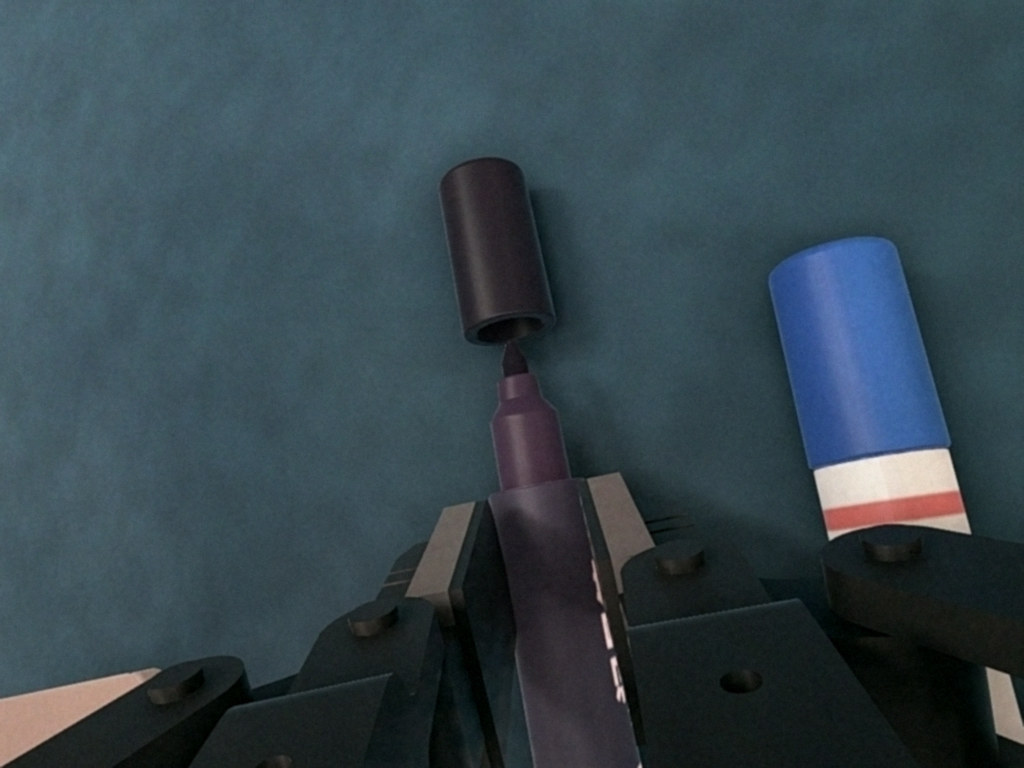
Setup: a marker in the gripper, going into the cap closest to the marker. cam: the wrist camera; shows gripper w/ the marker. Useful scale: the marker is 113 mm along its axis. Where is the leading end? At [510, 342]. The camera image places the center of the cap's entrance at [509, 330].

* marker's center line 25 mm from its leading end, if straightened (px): [537, 482]
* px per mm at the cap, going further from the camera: 1.7
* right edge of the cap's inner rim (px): [543, 323]
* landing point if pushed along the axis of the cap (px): [505, 316]
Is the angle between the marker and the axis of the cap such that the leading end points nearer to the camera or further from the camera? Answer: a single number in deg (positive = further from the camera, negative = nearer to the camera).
-4
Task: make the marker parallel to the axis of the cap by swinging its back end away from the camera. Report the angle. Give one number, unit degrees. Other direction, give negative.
-4
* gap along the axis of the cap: 0.0049 m
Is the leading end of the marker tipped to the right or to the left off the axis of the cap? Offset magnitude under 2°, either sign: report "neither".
neither
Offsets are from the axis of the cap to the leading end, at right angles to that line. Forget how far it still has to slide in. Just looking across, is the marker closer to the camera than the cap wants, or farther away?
closer
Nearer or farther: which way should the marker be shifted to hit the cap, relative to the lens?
Farther
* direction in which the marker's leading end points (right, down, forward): [-0.17, -0.97, 0.19]
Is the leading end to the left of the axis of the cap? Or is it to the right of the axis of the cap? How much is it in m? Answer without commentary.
left, 0.0003 m
